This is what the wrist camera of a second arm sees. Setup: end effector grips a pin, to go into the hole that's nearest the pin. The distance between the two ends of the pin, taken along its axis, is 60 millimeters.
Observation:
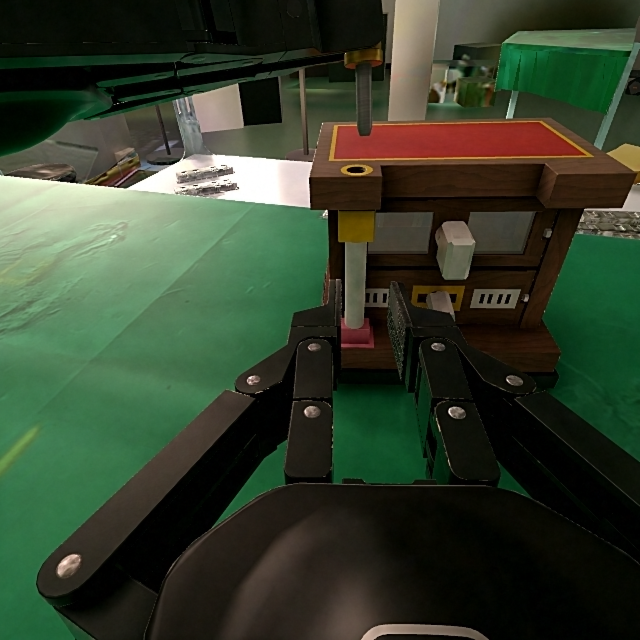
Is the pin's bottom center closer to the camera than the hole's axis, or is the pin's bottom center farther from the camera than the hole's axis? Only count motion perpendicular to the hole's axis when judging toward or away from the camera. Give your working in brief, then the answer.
Bottom at [364, 136], hole at [356, 169]
Gap along the axis ≈ 12.5 mm
Pushed straight in, it lands at [363, 168]
Its miss has a component of 1.5 px farther from the camera
Scale that way ≈ 0.82 px/mm
Offset = 1.5 / 0.82 = 1.8 mm
So: Farther
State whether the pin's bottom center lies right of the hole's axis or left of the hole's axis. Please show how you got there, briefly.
Bottom at [364, 136], hole at [356, 169]
Gap along the axis ≈ 12.5 mm
Pushed straight in, it lands at [363, 168]
Its miss has a component of 7.1 px right
Scale that way ≈ 2.45 px/mm
Offset = 7.1 / 2.45 = 2.9 mm
So: Right
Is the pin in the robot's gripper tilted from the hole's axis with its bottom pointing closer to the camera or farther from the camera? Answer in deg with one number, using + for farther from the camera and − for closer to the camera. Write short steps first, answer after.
If it were straight, the pin would be seen about 76° from end-on
It's seen about 92° from end-on
Its rear end leans 92 - 76 = 16° farther from the camera, so its bottom points closer to the camera
So: -16
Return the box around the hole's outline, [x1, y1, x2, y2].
[347, 166, 365, 172]
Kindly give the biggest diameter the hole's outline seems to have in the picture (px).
18 px
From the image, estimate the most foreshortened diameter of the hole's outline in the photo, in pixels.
6 px
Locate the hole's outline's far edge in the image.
[356, 166]
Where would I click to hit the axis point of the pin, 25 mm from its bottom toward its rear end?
[363, 61]
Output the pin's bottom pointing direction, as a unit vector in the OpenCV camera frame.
[0.06, 0.92, 0.38]
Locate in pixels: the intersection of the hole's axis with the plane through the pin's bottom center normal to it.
[357, 137]
